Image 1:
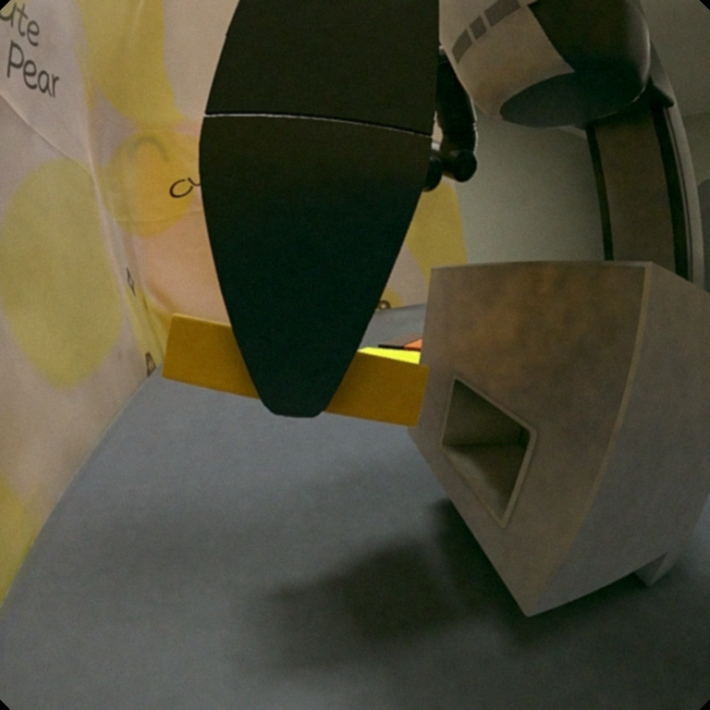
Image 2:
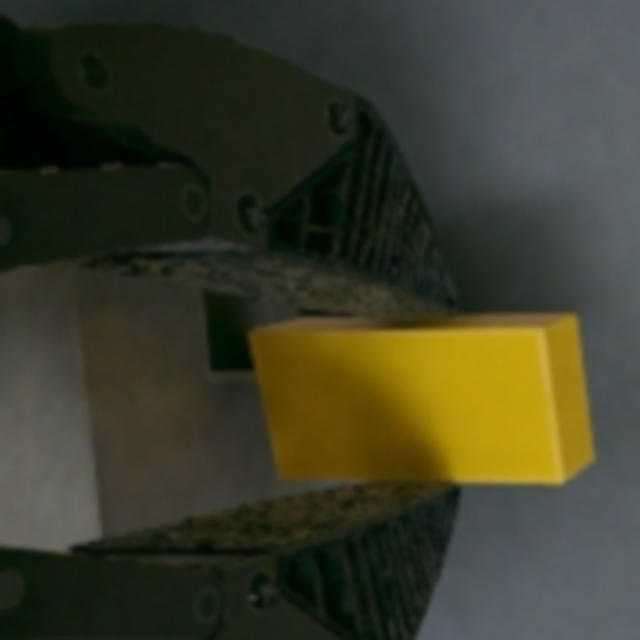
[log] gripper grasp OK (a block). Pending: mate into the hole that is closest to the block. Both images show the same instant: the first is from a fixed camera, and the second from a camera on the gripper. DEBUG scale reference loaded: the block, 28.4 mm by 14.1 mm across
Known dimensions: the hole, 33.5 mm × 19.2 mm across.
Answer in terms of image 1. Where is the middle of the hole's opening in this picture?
(476, 441)
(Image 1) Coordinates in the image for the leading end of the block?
(405, 389)
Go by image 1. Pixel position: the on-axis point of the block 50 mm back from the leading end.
(212, 350)
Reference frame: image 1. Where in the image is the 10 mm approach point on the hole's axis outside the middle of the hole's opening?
(435, 441)
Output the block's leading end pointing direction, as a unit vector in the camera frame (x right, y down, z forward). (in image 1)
[0.97, 0.20, 0.16]
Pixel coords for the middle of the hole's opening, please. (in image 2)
(237, 285)
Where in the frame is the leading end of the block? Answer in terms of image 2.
(288, 397)
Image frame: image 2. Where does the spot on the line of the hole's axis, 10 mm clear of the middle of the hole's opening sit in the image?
(287, 284)
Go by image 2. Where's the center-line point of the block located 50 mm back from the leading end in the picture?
(532, 397)
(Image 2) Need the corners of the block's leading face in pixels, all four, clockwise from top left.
(244, 330), (299, 317), (328, 457), (277, 481)
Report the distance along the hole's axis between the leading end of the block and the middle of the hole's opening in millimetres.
11 mm
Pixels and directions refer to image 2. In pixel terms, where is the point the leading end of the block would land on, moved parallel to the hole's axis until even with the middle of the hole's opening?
(231, 399)
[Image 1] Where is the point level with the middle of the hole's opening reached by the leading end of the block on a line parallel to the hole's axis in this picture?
(444, 391)
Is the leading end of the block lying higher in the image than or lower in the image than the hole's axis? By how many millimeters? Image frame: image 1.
Higher, 12 mm
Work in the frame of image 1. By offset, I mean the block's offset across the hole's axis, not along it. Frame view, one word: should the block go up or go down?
down
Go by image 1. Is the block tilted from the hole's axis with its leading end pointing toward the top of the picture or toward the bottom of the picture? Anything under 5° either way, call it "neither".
Down
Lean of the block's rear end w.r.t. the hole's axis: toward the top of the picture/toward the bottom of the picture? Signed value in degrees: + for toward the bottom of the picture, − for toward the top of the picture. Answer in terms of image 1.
-7
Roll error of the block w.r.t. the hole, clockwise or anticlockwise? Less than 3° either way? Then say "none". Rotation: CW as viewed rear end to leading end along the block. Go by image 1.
Anticlockwise
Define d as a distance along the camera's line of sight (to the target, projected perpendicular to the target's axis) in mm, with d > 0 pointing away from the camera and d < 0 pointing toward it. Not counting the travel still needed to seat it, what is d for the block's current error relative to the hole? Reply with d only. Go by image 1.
19
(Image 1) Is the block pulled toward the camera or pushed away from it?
pushed
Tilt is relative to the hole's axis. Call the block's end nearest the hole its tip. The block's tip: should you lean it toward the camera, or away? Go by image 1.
toward
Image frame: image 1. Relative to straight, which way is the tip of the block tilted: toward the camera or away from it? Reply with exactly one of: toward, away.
away
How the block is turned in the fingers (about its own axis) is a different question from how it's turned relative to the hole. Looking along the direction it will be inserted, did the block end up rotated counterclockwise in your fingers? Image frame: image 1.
Yes
